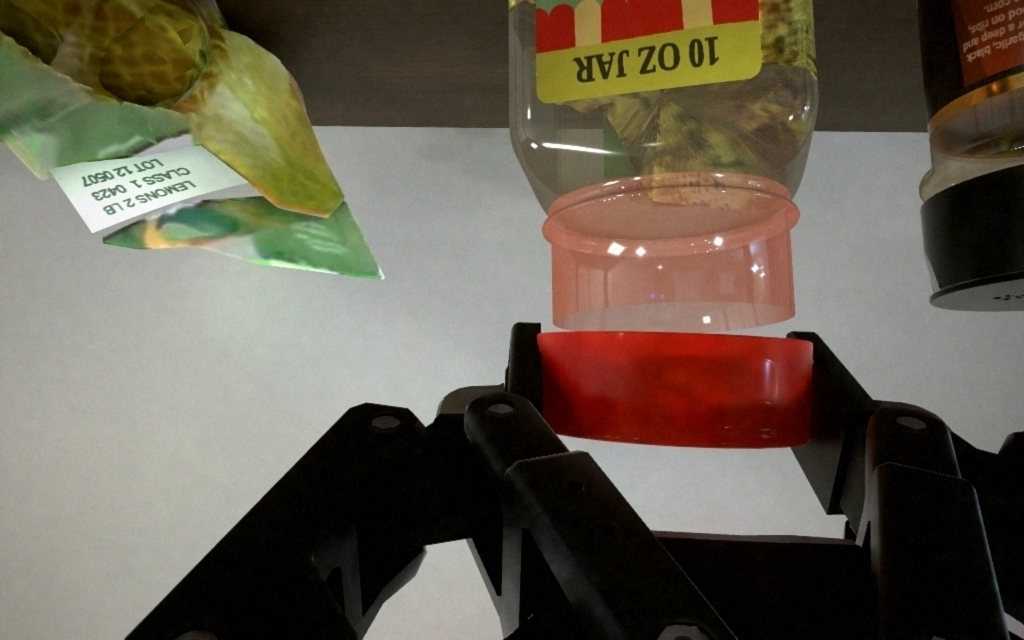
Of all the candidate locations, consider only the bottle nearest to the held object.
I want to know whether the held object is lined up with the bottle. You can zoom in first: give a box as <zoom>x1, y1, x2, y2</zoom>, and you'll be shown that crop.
<zoom>440, 110, 910, 580</zoom>
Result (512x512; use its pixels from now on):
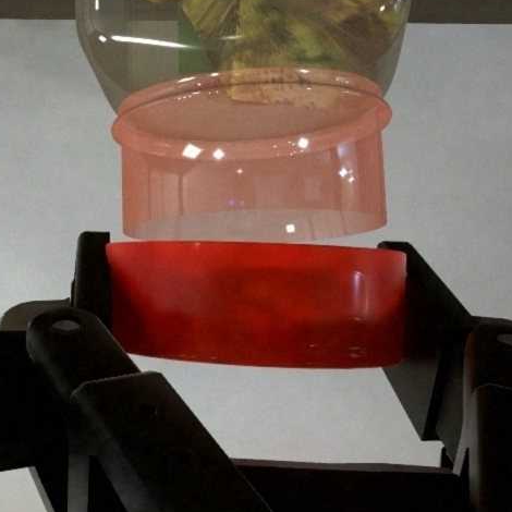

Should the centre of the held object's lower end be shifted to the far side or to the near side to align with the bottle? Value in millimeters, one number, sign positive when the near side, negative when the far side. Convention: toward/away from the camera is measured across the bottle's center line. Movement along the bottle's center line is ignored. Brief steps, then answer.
Leading end at (250, 249), bottle at (246, 133)
Gap along the axis ≈ 21.9 mm
Pushed straight on, it lands at (246, 136)
Its miss has a component of 3.6 px to the far side
Scale that way ≈ 1.29 px/mm
Offset = 3.6 / 1.29 = 2.8 mm
Answer: 2.8

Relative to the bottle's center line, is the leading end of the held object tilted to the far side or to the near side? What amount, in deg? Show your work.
If it were straight, the held object would be seen about 84° from end-on
It's seen about 88° from end-on
Its rear end leans 88 - 84 = 4° to the far side, so its leading end points to the near side
Answer: Near side, 4°
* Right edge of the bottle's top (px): (392, 124)
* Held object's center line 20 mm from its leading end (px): (247, 354)
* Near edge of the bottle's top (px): (245, 92)
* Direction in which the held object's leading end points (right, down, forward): [0.04, -1.00, 0.06]
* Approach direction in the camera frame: [-0.01, -0.99, 0.14]
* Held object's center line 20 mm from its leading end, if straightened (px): (254, 355)
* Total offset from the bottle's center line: 2.8 mm
